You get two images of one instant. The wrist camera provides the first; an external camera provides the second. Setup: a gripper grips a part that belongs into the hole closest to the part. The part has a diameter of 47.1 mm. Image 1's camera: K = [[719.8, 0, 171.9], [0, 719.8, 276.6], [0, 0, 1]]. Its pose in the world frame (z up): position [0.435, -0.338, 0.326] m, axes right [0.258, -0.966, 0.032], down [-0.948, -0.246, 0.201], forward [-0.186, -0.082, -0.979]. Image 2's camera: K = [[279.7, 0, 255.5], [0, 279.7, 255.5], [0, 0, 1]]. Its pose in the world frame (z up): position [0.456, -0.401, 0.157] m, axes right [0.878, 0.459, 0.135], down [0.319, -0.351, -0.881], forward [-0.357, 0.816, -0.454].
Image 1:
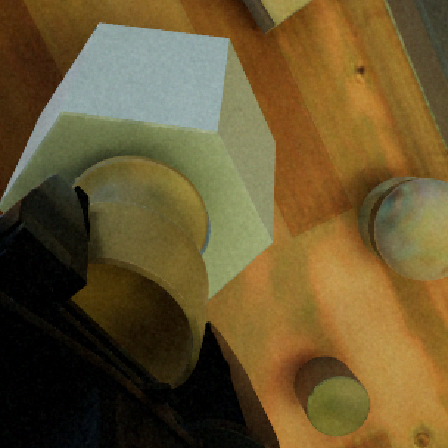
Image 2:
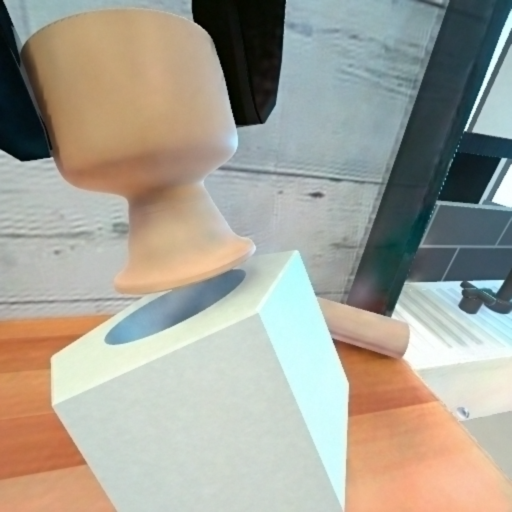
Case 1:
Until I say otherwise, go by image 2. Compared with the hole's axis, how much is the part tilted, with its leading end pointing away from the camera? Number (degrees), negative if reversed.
6

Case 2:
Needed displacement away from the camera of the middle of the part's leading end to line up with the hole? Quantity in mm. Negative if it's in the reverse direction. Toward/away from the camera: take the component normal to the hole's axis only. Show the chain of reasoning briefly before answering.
Image 2: leading end at (188, 265), hole at (179, 300)
Image 1: leading end at (136, 220), hole at (134, 225)
Let g be the gap along the axis, d the offset away from image 2's camera, and s the offset to the right in image 2
s ≈ 7.4 mm
In image 2 it looks 8.5 mm out along the axis: 0.98 g + 0.21 d - 0.01 s = 8.5
In image 1 it looks 0.3 mm across the axis (right is positive): -0.66 d - 0.75 s = 0.3
Solving: g = 10.6 mm, d = -8.9 mm
Final answer: 8.9

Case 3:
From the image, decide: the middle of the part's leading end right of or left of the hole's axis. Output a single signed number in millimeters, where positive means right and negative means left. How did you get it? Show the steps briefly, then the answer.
Leading end at (188, 265), hole at (179, 300)
Gap along the axis ≈ 10.6 mm
Pushed straight in, it lands at (202, 295)
Its miss has a component of 23.4 px right
Scale that way ≈ 3.17 px/mm
Offset = 23.4 / 3.17 = 7.4 mm
Final answer: 7.4

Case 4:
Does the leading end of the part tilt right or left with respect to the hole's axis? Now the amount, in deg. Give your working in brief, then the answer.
Leading end at (188, 265)
50 mm back along its center line: (135, 88)
If it were straight, that would be at (113, 101)
The difference has a component of 24.3 px right
At about 3.81 px/mm, that's 24.3 / 3.81 = 6.4 mm
Its tail end leans asin(6.4 / 50) = 7° that way, so its leading end points left
Final answer: left, 7°
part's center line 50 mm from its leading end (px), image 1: (107, 324)
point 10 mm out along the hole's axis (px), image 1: (129, 246)
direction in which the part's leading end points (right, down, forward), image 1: [0.10, -0.56, 0.82]
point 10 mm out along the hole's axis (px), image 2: (166, 274)
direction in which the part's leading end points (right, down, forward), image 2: [0.22, 0.94, 0.25]
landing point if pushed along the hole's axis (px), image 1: (141, 198)

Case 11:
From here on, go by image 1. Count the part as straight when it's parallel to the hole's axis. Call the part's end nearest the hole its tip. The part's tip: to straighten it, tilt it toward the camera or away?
Toward, by 10°.
